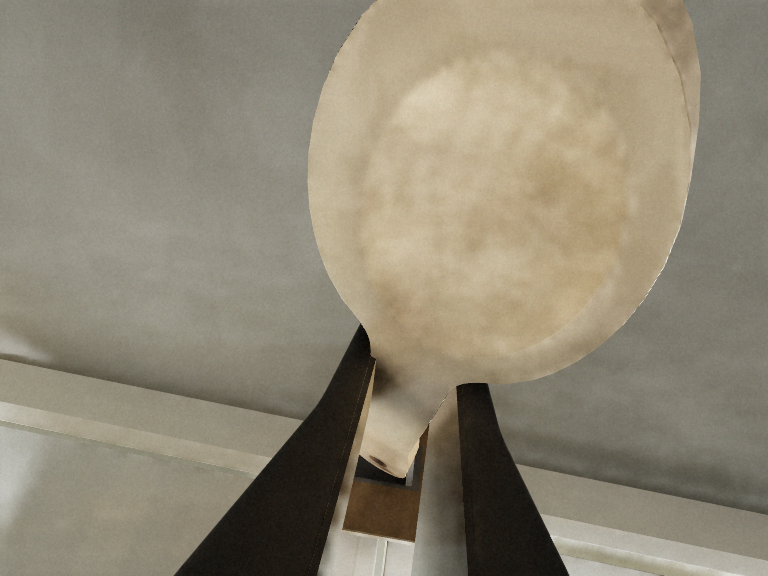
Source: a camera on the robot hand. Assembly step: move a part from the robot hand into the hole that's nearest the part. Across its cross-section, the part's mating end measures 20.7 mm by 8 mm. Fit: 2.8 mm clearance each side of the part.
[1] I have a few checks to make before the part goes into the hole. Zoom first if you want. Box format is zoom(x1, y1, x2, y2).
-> zoom(320, 360, 470, 510)
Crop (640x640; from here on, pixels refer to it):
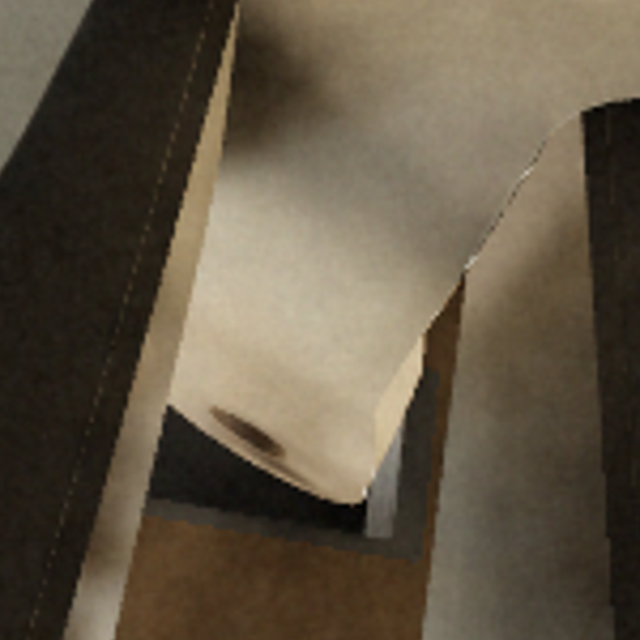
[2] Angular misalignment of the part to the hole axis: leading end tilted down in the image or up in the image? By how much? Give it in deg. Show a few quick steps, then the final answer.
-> Leading end at (263, 413)
50 mm back along its center line: (316, 253)
If it were straight, that would be at (302, 254)
The difference has a component of 1.1 px up in the image
At about 16.33 px/mm, that's 1.1 / 16.33 = 0.1 mm
Its rear end leans asin(0.1 / 50) = 0° that way
Final answer: 0°
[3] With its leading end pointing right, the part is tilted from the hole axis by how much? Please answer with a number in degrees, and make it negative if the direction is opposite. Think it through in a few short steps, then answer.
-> Leading end at (263, 413)
50 mm back along its center line: (316, 253)
If it were straight, that would be at (302, 254)
The difference has a component of 14.0 px right
At about 16.01 px/mm, that's 14.0 / 16.01 = 0.9 mm
Its rear end leans asin(0.9 / 50) = 1° that way, so its leading end points left
Final answer: -1
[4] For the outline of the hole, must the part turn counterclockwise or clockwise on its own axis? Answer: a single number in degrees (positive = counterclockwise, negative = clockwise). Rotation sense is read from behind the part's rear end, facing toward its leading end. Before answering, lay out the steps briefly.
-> Across its leading end, its midline runs from (210, 380) to (318, 446)
Matched to the hole, that would run from (202, 402) to (324, 423)
So it's rolled about 21° clockwise
Final answer: +21
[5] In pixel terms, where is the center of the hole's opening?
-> (259, 434)
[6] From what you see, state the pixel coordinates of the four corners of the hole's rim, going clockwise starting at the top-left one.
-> (133, 335), (407, 381), (392, 539), (104, 490)
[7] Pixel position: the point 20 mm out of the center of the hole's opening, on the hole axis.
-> (270, 389)
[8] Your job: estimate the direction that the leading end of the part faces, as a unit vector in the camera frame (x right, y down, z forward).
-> [-0.07, 0.56, 0.83]
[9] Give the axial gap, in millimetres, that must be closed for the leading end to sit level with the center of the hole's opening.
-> Can't tell exactly from nearly end-on: about 1 to 19 mm. A side view would settle it.
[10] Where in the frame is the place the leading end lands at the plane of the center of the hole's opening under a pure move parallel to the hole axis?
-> (258, 436)
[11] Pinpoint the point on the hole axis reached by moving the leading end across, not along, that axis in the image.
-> (265, 411)
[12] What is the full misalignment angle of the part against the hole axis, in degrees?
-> 1°
